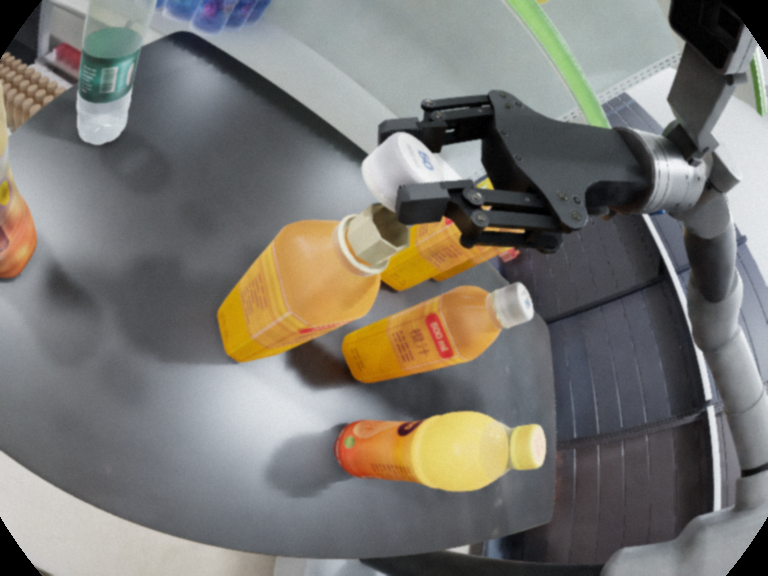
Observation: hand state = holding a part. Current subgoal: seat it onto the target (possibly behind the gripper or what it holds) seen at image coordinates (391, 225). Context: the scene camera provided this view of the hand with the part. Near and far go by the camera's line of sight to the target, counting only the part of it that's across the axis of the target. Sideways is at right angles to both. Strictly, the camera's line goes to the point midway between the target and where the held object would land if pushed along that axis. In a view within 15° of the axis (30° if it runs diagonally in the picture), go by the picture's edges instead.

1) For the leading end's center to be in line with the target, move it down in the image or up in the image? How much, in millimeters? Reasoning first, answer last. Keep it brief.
Leading end at (389,184), target at (391,225)
Gap along the axis ≈ 9.4 mm
Pushed straight on, it lands at (375,195)
Its miss has a component of 33.3 px up in the image
Scale that way ≈ 2.11 px/mm
Offset = 33.3 / 2.11 = 15.8 mm
=> down, 15.8 mm
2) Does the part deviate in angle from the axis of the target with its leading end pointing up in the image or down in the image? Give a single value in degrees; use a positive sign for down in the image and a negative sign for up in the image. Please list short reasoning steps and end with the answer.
Leading end at (389,184)
20 mm back along its center line: (420,159)
If it were straight, that would be at (420,160)
The difference has a component of 0.5 px up in the image
At about 2.33 px/mm, that's 0.5 / 2.33 = 0.2 mm
Its tail end leans asin(0.2 / 20) = 1° that way, so its leading end points down in the image
=> 1
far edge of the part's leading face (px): (403,176)
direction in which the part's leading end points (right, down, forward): [-0.66, 0.35, 0.67]
